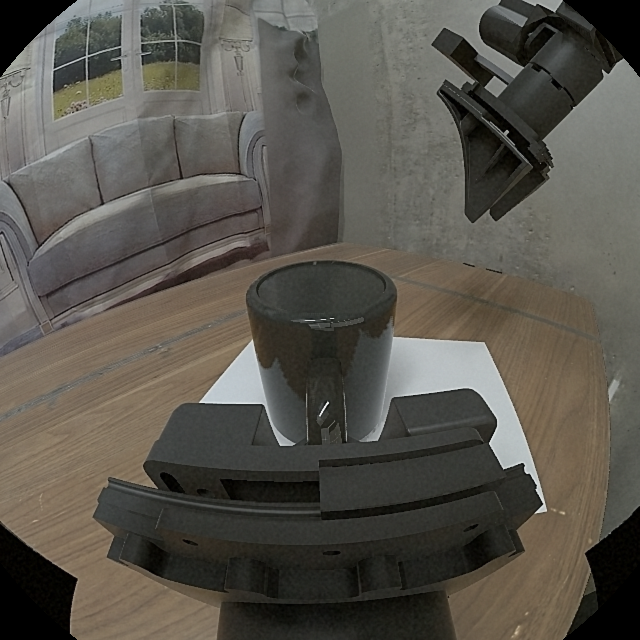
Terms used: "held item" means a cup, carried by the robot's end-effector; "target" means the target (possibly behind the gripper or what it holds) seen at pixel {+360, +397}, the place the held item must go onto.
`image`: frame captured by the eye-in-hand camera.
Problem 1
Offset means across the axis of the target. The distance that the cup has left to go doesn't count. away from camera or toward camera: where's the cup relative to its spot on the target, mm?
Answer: toward camera, 13.7 mm

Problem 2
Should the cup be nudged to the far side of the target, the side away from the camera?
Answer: Yes

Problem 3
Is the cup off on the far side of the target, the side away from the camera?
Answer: No

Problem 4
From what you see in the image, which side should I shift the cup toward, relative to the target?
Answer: The right

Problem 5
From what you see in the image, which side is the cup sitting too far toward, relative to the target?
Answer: The left

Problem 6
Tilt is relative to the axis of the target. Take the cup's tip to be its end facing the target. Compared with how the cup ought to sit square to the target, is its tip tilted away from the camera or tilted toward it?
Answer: Away from the camera
